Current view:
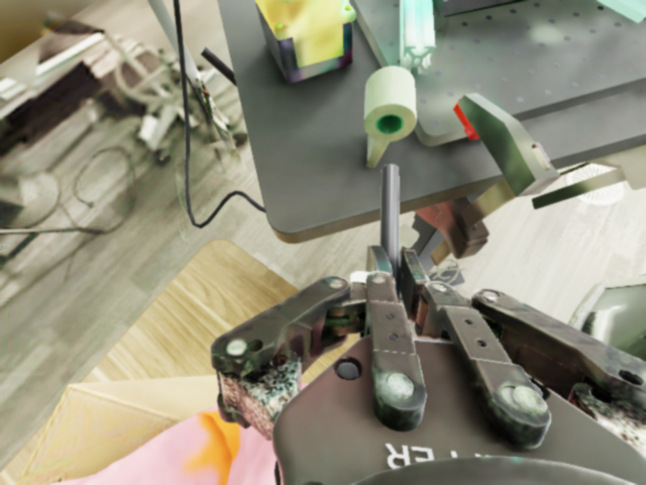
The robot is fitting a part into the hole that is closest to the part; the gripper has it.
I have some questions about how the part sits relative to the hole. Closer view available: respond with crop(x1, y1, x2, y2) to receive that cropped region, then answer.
crop(320, 80, 470, 230)
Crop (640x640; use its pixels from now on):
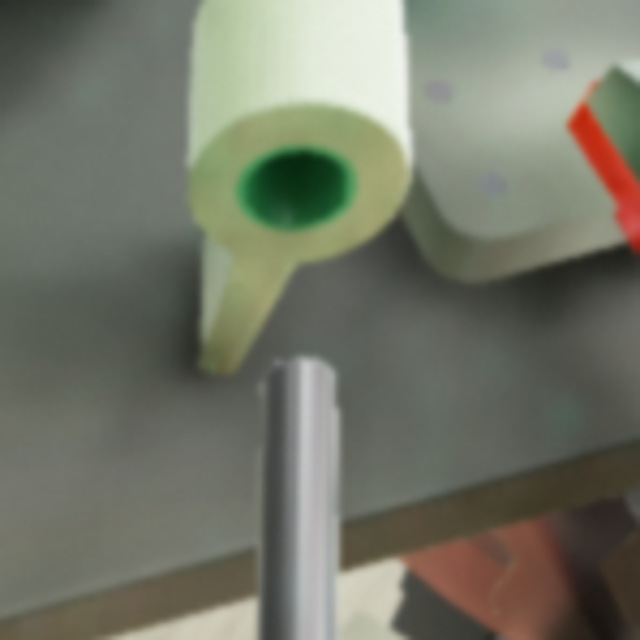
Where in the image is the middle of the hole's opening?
[296, 189]
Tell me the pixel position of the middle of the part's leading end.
[298, 374]
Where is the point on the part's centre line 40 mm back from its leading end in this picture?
[298, 604]
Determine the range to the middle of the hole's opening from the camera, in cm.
22.8 cm
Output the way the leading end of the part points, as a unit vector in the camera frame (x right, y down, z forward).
[0.09, -0.91, 0.39]
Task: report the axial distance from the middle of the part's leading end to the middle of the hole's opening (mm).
34 mm
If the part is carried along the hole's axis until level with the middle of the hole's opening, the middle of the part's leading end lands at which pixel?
[297, 204]
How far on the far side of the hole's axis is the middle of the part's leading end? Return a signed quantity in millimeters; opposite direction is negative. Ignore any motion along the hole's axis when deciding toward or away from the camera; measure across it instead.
3
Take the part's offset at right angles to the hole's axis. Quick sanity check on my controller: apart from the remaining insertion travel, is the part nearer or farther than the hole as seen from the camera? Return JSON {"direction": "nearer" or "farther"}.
{"direction": "farther"}
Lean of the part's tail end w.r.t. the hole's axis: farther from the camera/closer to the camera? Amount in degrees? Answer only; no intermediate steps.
Closer, 1.0°
